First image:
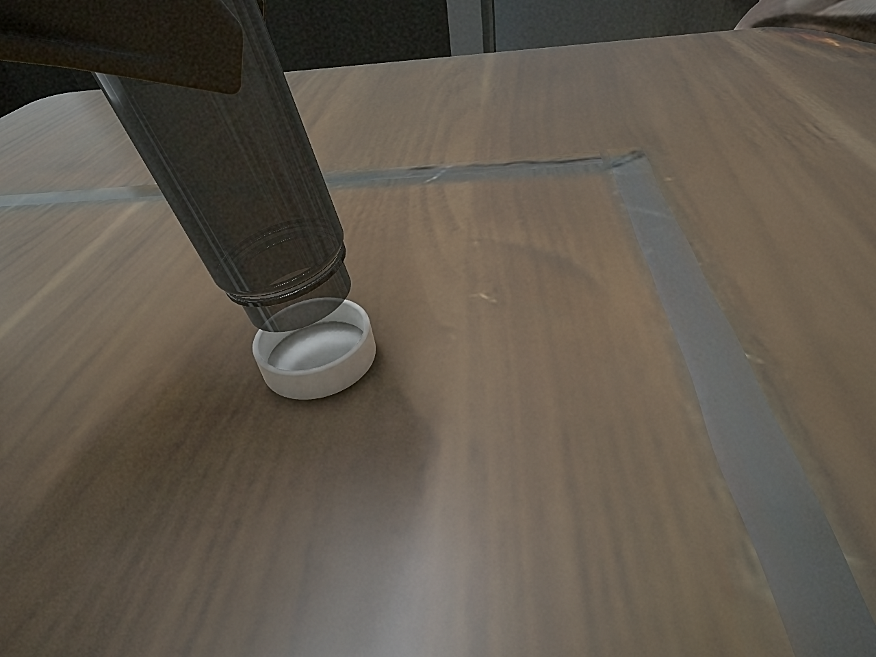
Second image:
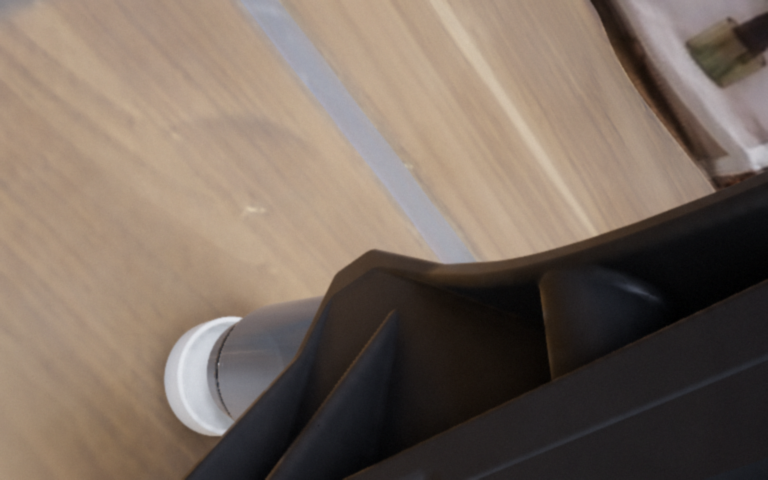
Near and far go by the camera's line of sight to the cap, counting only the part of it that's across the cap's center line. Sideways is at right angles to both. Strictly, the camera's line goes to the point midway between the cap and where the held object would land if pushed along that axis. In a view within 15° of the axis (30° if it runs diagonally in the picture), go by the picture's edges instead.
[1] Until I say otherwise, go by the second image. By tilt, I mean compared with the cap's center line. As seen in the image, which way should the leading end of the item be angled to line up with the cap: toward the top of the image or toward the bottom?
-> bottom
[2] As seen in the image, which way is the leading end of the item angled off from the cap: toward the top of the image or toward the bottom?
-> top
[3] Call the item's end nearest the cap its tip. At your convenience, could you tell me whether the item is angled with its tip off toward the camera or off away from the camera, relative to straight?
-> Away
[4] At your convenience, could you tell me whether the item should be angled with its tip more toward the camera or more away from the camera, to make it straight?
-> Toward
